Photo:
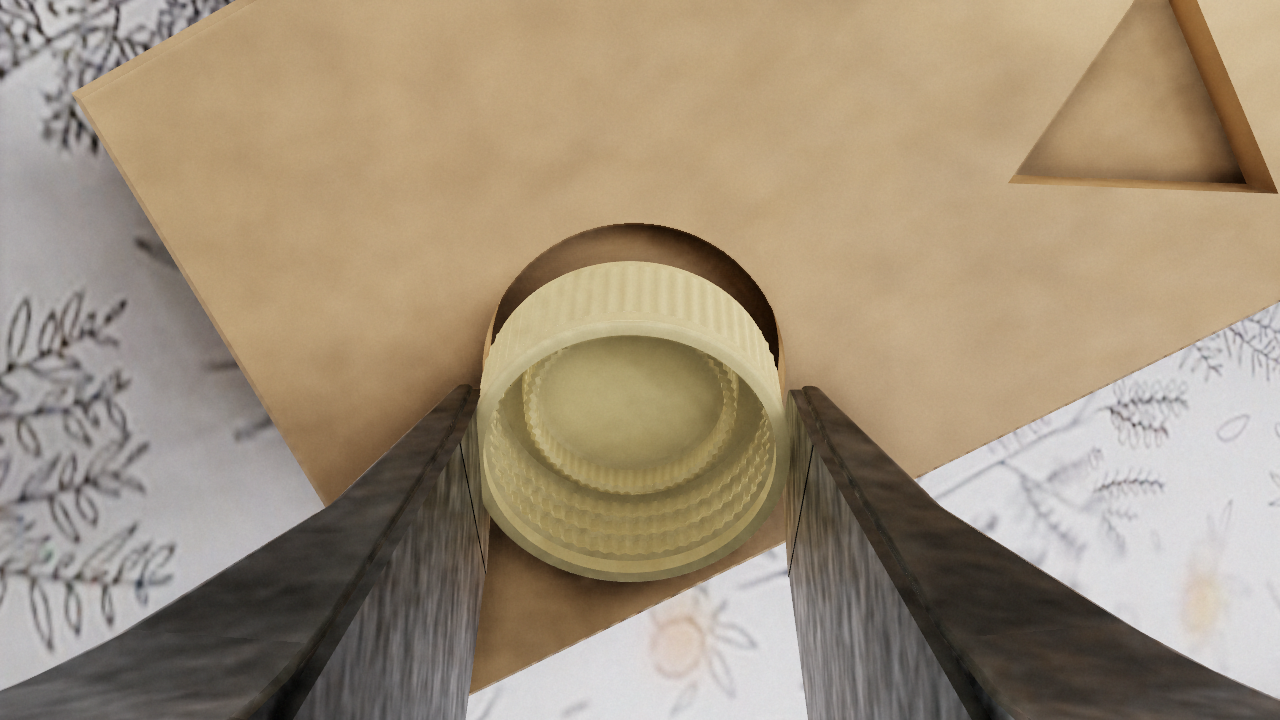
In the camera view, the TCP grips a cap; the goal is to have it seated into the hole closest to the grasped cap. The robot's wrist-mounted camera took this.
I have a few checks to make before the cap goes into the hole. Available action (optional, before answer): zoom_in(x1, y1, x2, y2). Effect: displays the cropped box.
zoom_in(220, 20, 840, 640)
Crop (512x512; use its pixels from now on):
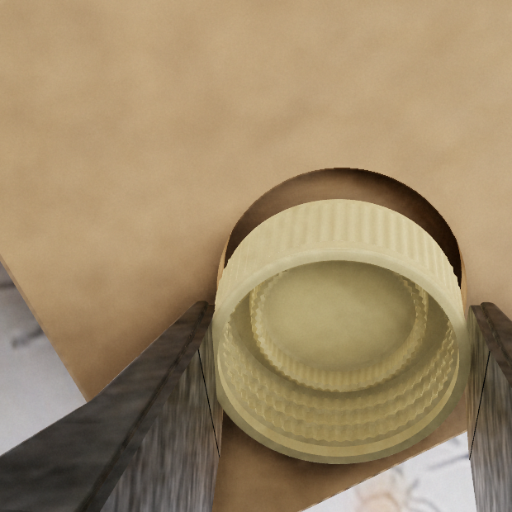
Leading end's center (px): (338,299)
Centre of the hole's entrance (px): (341,291)
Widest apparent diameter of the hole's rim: 250 px
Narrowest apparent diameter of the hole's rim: 240 px
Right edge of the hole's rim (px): (467,292)
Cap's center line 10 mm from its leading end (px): (338,346)
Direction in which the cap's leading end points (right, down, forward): [0.00, -0.53, 0.85]
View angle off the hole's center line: 14.6°
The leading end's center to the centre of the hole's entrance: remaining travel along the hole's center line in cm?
Unclear when looking along the axis: probably 0.10 to 1.70 cm. A look from the side would settle it.
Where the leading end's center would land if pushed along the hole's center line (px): (339,290)
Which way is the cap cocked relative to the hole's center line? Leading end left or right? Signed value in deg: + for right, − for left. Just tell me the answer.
-0.5
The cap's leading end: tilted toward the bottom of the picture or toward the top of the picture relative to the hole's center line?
Up
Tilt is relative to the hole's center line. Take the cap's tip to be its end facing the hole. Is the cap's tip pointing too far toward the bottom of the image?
No
